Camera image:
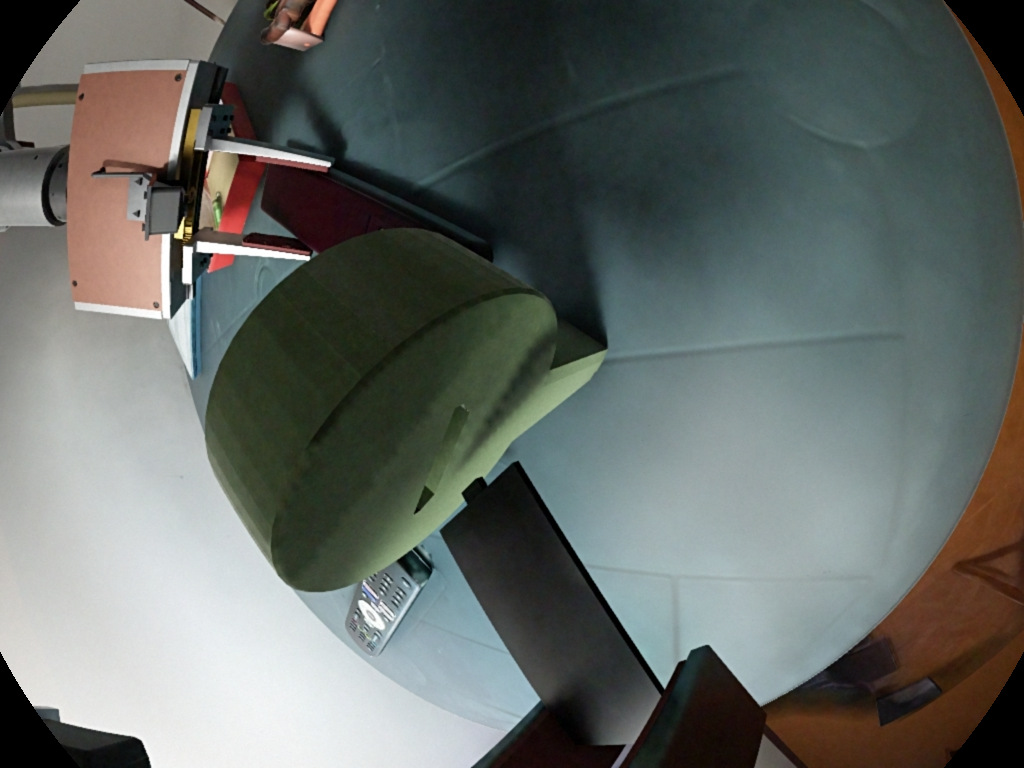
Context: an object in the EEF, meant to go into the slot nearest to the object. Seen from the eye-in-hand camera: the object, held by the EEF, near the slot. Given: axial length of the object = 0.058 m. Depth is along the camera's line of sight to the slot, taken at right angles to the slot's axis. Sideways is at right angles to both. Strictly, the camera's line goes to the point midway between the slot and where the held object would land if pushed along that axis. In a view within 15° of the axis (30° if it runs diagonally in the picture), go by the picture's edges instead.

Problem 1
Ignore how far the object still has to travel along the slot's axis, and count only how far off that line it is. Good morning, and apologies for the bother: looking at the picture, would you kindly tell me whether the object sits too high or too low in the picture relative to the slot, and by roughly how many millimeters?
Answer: Too high, by 0.8 mm
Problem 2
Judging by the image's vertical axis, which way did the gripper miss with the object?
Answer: Up
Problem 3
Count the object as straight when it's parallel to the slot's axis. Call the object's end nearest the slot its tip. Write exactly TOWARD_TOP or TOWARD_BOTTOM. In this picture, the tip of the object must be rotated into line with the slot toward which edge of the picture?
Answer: TOWARD_BOTTOM
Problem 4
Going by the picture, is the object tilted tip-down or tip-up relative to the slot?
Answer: tip-up
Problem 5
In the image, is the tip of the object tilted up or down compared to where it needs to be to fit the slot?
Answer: up
